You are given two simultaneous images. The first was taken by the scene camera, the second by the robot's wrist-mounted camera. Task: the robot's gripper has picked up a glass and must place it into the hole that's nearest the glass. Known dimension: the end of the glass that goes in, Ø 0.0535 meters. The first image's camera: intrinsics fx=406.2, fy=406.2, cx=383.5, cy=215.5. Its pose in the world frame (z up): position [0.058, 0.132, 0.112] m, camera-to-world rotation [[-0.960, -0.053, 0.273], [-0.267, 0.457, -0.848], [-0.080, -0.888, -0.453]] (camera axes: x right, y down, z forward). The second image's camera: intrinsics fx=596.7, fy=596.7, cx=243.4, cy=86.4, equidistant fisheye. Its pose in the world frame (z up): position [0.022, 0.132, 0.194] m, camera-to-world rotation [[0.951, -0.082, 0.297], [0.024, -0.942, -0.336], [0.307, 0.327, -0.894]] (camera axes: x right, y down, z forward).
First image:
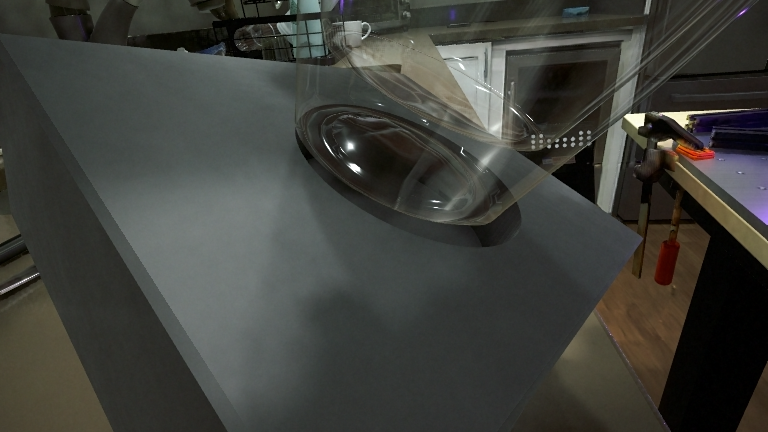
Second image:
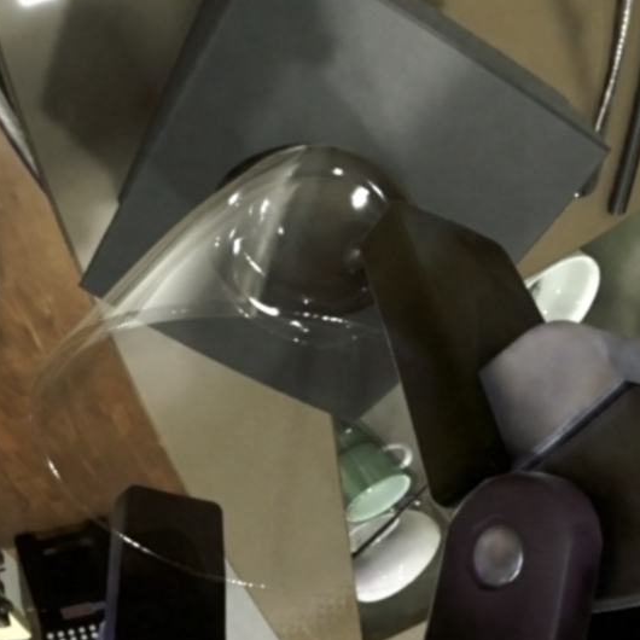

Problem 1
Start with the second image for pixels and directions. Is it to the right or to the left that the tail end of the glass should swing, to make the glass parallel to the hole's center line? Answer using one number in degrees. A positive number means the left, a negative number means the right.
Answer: -1
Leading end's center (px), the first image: (401, 159)
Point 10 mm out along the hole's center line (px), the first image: (433, 125)
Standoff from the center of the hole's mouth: 2.5 mm
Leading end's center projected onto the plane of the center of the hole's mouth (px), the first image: (396, 169)
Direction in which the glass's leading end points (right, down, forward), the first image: [-0.39, 0.76, 0.52]
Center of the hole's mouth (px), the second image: (307, 240)
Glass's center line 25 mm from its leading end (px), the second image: (310, 289)
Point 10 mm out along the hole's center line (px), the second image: (304, 263)
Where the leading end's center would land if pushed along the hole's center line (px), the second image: (320, 220)
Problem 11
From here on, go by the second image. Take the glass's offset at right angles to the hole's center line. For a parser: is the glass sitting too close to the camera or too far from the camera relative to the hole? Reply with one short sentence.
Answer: It is too close to the camera.
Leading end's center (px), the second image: (319, 225)
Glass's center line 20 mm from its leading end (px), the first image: (445, 68)
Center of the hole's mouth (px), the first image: (413, 164)
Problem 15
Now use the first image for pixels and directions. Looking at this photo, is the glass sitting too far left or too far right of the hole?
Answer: It's sitting too far left.
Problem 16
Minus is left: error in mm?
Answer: -3.0 mm
